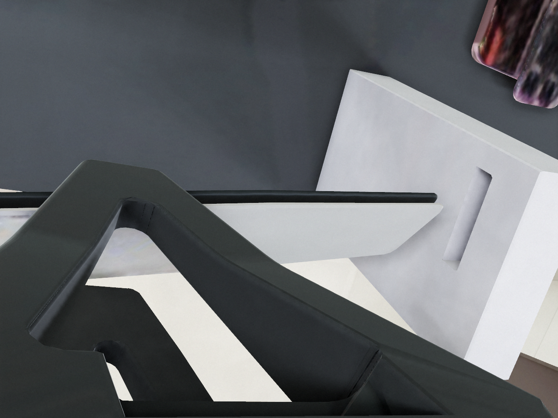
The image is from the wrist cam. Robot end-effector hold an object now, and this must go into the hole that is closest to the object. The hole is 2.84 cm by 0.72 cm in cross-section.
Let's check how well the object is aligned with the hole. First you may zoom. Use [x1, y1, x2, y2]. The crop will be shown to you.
[210, 78, 550, 418]
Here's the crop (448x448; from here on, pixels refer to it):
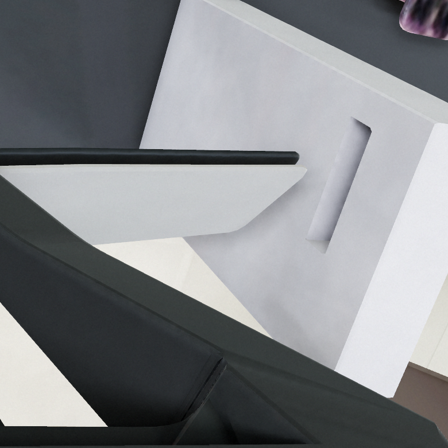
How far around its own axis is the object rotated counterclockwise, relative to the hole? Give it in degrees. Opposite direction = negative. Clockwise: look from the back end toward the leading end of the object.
-32.8
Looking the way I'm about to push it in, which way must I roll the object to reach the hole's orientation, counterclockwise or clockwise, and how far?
Counterclockwise, 32.8°.
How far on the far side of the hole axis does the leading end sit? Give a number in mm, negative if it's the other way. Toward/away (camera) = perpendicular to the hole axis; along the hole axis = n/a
2
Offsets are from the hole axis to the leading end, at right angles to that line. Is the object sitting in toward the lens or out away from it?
out
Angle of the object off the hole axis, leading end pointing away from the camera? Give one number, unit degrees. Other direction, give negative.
13.0
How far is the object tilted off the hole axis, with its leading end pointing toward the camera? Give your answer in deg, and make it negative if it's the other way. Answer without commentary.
-13.0
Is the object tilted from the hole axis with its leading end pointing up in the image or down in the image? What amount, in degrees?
Up, 4.8°
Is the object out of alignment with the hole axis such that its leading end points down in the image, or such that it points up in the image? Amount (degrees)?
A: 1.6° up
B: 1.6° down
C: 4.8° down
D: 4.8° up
D
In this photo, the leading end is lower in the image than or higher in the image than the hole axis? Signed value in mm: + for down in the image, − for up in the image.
3
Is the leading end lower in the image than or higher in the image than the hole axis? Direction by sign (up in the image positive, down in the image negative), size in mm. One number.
-3
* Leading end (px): (270, 195)
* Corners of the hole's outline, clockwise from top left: (351, 116), (372, 129), (324, 255), (305, 239)
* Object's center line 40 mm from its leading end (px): (111, 200)
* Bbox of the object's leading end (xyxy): [231, 156, 312, 231]
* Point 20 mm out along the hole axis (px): (256, 178)
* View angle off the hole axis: 50.3°
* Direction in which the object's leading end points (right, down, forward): [0.81, -0.01, 0.59]
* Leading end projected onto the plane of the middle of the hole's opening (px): (330, 200)
